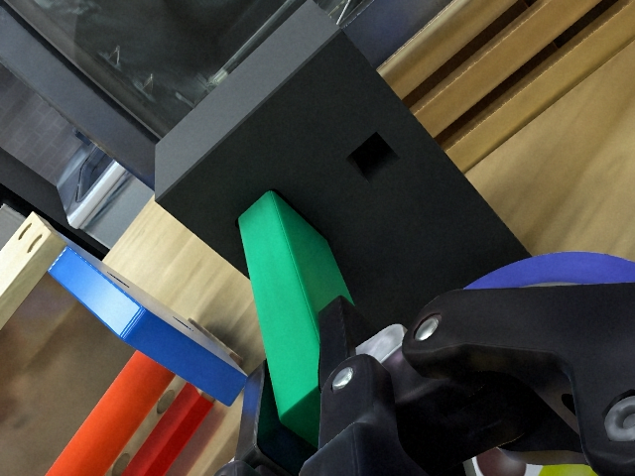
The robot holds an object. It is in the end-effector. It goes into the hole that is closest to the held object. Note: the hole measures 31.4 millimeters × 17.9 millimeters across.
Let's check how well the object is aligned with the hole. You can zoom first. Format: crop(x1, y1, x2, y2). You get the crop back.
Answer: crop(170, 140, 400, 370)
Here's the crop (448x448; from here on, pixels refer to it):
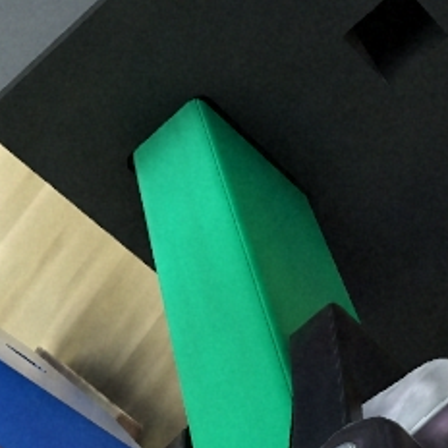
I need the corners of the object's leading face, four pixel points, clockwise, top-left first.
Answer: [127, 155], [196, 93], [311, 200], [245, 258]
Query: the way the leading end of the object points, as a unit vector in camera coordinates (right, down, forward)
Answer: [-0.19, -0.47, 0.86]
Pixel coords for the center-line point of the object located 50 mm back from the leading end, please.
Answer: [278, 353]
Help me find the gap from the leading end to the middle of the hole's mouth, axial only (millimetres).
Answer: 1 mm
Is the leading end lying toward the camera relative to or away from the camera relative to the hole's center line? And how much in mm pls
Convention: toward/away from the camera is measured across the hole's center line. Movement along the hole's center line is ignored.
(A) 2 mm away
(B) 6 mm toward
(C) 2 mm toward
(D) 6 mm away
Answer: C
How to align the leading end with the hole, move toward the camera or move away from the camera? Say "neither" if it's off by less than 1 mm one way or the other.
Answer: Away
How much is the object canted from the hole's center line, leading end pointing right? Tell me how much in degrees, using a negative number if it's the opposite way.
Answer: 0
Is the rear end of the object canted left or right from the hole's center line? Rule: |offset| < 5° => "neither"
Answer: neither
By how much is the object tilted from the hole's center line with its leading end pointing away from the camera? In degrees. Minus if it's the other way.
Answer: 0
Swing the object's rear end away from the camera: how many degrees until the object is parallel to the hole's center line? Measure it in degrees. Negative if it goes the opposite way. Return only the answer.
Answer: 0
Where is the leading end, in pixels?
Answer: [221, 178]
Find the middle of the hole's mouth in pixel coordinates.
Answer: [225, 185]
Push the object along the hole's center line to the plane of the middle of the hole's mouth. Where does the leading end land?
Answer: [221, 176]
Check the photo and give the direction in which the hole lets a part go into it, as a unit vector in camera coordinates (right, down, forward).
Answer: [-0.19, -0.48, 0.86]
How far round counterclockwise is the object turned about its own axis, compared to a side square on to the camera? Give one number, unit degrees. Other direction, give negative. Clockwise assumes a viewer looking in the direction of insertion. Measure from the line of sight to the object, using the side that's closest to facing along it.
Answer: 27
